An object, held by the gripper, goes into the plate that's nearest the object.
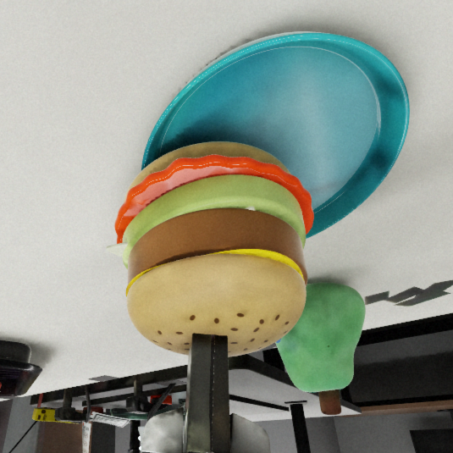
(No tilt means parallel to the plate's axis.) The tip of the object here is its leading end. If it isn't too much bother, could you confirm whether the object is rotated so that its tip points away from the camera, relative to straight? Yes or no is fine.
No
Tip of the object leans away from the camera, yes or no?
No
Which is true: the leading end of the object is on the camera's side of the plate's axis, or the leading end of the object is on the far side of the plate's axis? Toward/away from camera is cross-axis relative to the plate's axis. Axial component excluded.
far side
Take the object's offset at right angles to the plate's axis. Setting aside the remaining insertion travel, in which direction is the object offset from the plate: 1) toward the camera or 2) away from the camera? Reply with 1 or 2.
2
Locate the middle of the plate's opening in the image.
(262, 185)
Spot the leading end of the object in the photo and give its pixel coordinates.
(205, 209)
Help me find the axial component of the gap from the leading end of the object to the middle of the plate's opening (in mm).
4.5
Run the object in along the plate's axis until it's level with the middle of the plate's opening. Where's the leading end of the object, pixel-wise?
(205, 200)
